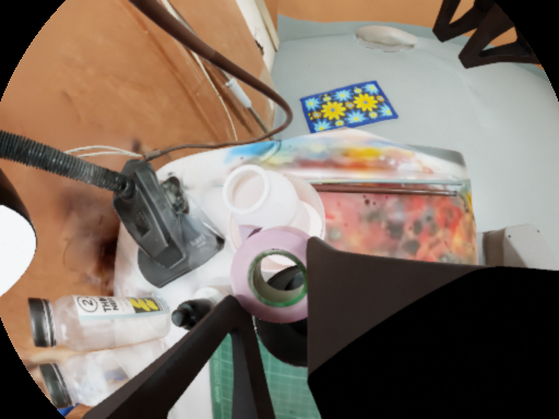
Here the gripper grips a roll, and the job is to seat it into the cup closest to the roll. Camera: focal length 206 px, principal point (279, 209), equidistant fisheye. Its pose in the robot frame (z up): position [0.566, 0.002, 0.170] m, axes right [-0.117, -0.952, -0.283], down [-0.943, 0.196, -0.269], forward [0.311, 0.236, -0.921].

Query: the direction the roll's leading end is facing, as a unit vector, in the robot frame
[0.25, 0.03, -0.97]
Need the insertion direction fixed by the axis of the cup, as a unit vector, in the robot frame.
[0.00, 0.00, -1.00]
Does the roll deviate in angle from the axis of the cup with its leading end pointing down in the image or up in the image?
up
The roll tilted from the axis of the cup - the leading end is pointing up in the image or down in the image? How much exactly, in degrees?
14° up
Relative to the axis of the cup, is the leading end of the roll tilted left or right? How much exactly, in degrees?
3° left
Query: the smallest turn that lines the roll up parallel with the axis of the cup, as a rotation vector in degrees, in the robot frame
[-2, 15, 0]
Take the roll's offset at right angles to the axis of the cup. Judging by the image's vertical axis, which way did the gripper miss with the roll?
Up
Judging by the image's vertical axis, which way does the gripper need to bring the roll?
Down
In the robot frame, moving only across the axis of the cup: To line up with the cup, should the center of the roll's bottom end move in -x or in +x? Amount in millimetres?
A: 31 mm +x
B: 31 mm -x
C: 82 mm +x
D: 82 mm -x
B
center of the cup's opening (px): (306, 319)
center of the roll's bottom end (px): (284, 268)
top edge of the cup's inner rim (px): (306, 265)
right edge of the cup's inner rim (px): (363, 318)
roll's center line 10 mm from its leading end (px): (279, 274)
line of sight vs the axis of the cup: 17°
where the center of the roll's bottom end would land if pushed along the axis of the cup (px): (292, 268)
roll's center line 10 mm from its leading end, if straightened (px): (278, 268)
